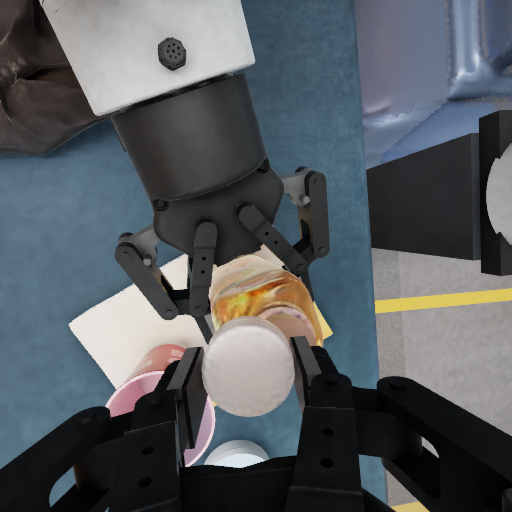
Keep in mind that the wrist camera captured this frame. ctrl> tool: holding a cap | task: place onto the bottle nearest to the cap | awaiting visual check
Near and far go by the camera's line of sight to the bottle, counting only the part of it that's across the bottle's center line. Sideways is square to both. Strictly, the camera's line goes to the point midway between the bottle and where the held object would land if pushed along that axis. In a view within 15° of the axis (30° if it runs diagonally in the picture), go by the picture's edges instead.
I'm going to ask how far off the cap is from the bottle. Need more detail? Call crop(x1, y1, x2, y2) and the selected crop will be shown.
crop(40, 170, 320, 450)
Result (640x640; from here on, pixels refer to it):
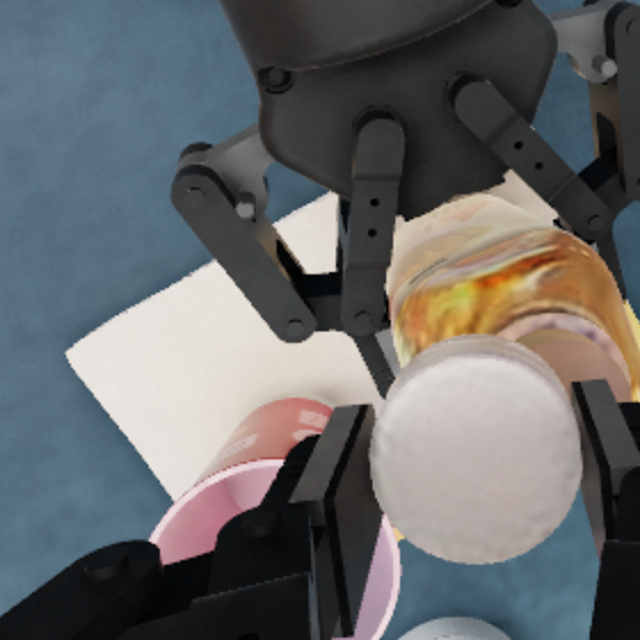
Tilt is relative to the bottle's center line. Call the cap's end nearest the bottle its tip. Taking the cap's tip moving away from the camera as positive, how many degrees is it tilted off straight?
5°
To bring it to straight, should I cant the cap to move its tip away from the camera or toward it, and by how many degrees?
Tip toward the camera, 5°
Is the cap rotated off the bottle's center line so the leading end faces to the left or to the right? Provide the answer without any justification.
right
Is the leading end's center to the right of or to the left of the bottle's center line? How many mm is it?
left, 16.7 mm
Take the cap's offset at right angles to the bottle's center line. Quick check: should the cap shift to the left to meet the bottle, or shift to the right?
It should shift to the right.
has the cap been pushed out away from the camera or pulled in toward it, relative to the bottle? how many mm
pulled in toward the camera, 8.6 mm
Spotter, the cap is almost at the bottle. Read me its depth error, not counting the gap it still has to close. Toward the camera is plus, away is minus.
+8.6 mm
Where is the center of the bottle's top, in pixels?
[561, 415]
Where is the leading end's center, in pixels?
[477, 428]
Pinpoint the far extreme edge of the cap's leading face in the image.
[519, 513]
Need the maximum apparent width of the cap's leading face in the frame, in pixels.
193 px
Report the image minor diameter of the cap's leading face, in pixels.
188 px
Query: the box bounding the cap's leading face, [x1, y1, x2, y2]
[380, 333, 573, 522]
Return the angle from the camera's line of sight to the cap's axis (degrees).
20 deg
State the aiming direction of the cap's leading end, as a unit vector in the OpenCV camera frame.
[-0.01, -0.06, 1.00]
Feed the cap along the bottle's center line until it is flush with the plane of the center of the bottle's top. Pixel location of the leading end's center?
[473, 418]
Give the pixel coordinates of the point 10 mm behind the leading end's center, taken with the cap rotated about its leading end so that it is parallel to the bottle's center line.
[484, 449]
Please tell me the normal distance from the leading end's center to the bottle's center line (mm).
18.7 mm
